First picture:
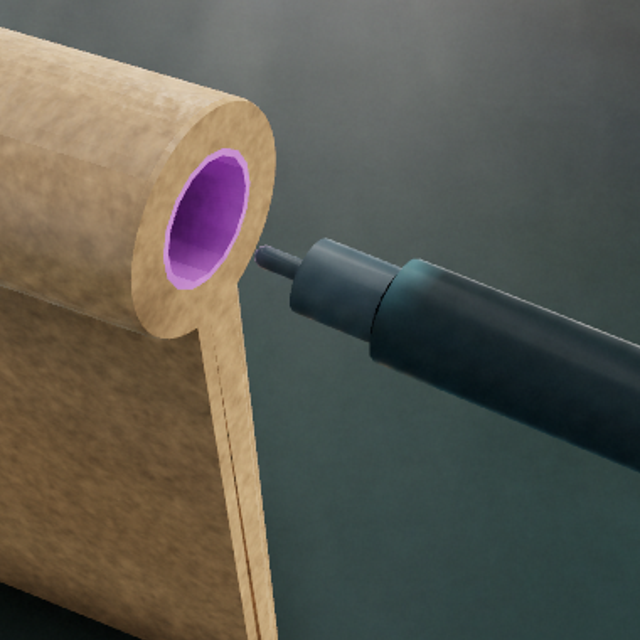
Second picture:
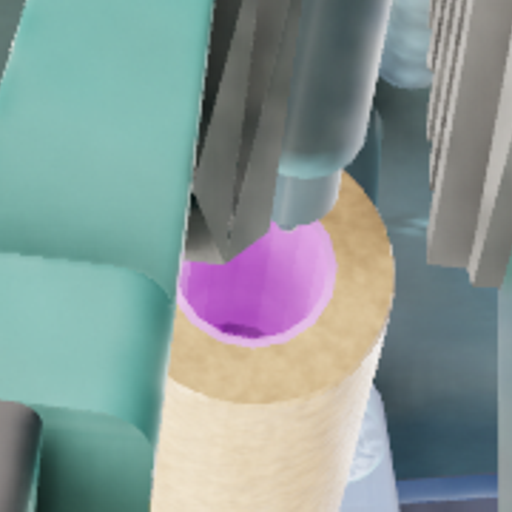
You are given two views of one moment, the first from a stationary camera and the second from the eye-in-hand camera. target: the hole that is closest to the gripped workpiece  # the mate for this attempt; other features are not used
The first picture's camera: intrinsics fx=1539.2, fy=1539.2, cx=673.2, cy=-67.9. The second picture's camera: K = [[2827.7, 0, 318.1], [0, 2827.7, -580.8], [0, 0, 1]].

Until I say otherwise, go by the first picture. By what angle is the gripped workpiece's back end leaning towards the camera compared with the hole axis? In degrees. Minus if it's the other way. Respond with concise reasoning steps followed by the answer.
If it were straight, the gripped workpiece would be seen about 64° from end-on
It's seen about 67° from end-on
Its back end leans 67 - 64 = 3° further from the camera, so its leading end points nearer to the camera
=> -3
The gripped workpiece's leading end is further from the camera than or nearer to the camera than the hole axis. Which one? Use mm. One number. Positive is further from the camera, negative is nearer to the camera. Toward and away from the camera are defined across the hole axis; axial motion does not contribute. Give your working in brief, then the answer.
The first picture: leading end at [256, 253], hole at [208, 218]
The second picture: leading end at [286, 225], hole at [251, 265]
Let g be the gap along the axis, d the offset away from the first picture's camera, and s the offset downward in the first picture
s ≈ 1.5 mm
In the first picture it looks 4.8 mm out along the axis: 0.88 g + 0.47 d = 4.8
In the second picture it looks 2.0 mm across the axis (right is positive): -0.86 d + 0.5 s = 2.0
Solving: g = 6.2 mm, d = -1.5 mm
=> -1.5
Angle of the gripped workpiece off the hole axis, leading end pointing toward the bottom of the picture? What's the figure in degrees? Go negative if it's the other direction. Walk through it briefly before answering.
Leading end at [256, 253]
30 mm back along its center line: [567, 379]
If it were straight, that would be at [572, 354]
The difference has a component of 25.6 px toward the bottom of the picture
At about 12.61 px/mm, that's 25.6 / 12.61 = 2.0 mm
Its back end leans asin(2.0 / 30) = 4° that way, so its leading end points toward the top of the picture
=> -4
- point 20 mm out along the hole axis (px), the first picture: [408, 282]
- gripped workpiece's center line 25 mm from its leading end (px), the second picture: [318, 32]
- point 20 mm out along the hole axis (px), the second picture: [272, 140]
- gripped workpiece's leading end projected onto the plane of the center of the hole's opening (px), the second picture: [279, 262]
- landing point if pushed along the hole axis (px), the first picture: [194, 233]
